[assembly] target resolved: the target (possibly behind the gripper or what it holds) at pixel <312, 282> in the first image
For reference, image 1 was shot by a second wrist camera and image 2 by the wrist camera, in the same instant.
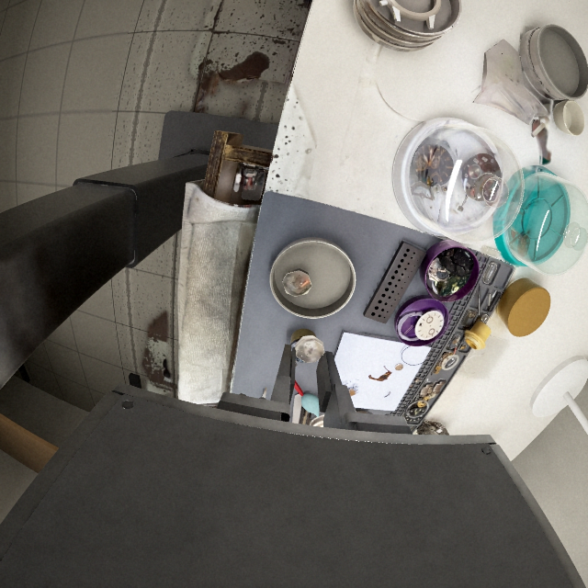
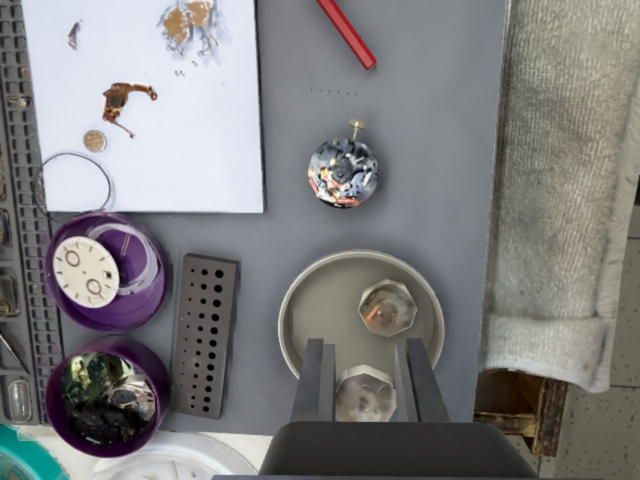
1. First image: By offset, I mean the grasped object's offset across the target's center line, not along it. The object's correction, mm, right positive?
3.1 mm
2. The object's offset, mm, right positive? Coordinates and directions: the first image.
-3.1 mm
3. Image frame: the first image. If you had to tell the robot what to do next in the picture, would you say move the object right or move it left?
I'd say move it right.
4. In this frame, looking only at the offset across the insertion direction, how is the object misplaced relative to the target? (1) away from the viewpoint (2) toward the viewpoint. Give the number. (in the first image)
1
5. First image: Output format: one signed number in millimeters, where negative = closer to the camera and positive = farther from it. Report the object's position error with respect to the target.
10.0
